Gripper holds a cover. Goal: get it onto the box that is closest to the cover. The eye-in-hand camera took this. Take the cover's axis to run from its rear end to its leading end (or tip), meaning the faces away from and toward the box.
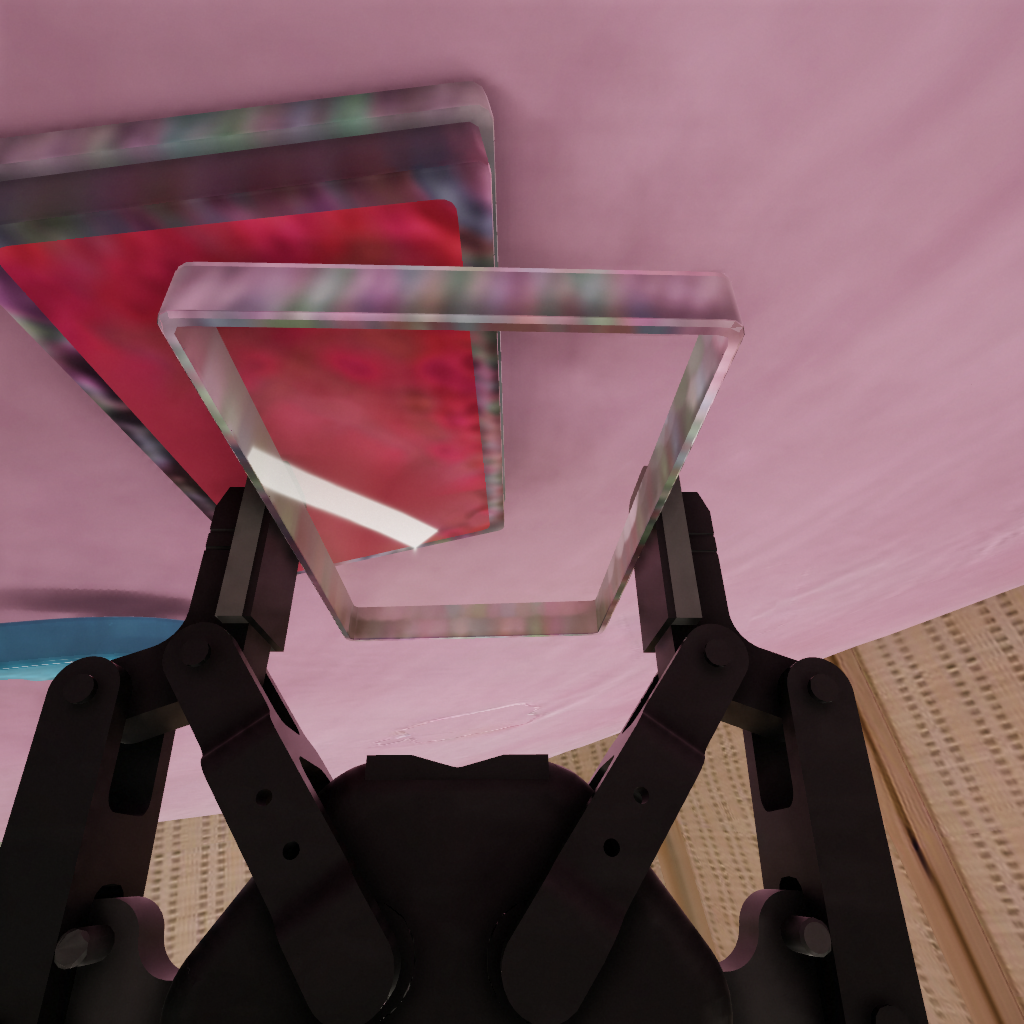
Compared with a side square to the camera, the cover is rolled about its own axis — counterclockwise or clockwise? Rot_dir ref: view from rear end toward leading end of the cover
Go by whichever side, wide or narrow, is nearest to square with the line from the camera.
Counterclockwise
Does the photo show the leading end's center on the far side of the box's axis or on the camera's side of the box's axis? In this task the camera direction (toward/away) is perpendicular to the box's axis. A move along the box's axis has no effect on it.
Far side
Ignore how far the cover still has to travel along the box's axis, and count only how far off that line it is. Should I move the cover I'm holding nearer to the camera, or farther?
I should move it nearer.
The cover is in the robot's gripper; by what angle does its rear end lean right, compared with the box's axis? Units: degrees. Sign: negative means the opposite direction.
-11
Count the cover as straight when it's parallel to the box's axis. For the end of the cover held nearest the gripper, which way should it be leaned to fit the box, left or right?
right
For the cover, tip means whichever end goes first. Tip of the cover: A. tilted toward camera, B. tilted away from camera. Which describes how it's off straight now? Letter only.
B
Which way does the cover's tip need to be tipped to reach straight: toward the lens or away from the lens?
Toward the lens, by 2°.
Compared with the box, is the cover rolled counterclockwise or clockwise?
Clockwise
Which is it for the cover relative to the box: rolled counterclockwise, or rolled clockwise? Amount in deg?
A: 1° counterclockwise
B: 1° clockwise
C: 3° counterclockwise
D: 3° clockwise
D
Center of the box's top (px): (337, 447)
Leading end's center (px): (470, 504)
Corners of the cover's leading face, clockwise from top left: (168, 260), (738, 270), (602, 609), (348, 609)
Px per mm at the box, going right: 4.6
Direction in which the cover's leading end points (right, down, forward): [-0.01, -0.86, 0.51]
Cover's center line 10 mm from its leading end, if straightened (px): (477, 542)
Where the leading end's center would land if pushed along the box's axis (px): (460, 451)
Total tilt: 11°
